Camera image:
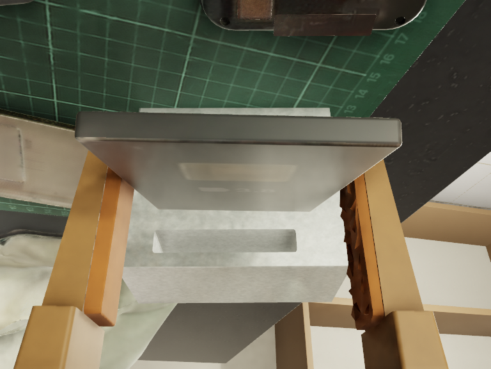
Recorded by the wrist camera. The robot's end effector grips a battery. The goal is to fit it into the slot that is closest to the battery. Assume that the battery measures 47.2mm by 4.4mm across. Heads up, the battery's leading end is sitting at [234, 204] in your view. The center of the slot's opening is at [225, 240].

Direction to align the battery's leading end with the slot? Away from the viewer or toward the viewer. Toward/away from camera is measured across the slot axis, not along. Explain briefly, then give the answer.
Leading end at [234, 204], slot at [225, 240]
Gap along the axis ≈ 28.8 mm
Pushed straight in, it lands at [235, 242]
Its miss has a component of 2.5 px toward the viewer
Scale that way ≈ 2.54 px/mm
Offset = 2.5 / 2.54 = 1.0 mm
So: Away

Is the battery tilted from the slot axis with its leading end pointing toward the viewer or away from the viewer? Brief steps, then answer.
If it were straight, the battery would be seen about 29° from end-on
It's seen about 8° from end-on
Its tail end leans 29 - 8 = 21° toward the viewer, so its leading end points away from the viewer
So: Away

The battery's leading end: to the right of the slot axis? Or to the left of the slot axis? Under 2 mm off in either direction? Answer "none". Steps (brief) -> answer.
Leading end at [234, 204], slot at [225, 240]
Gap along the axis ≈ 28.8 mm
Pushed straight in, it lands at [235, 242]
Its miss has a component of 10.3 px to the right
Scale that way ≈ 2.76 px/mm
Offset = 10.3 / 2.76 = 3.7 mm
So: Right

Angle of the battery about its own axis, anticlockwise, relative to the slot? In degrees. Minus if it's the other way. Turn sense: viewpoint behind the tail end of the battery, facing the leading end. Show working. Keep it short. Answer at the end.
Across its leading end, its midline runs from [157, 202] to [310, 205]
Matched to the slot, that would run from [157, 203] to [310, 204]
So it's rolled about 1° clockwise
So: -1

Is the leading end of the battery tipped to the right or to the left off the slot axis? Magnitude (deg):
0°

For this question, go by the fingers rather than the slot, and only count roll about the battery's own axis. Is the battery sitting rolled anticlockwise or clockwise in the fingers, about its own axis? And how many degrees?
0°
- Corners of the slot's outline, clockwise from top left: [154, 229], [295, 229], [297, 252], [152, 252]
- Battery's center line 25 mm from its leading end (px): [235, 190]
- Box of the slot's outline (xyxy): [152, 229, 297, 252]
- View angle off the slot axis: 24°
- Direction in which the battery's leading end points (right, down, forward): [-0.03, 0.18, 0.98]
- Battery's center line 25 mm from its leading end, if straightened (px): [233, 157]
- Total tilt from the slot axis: 21°
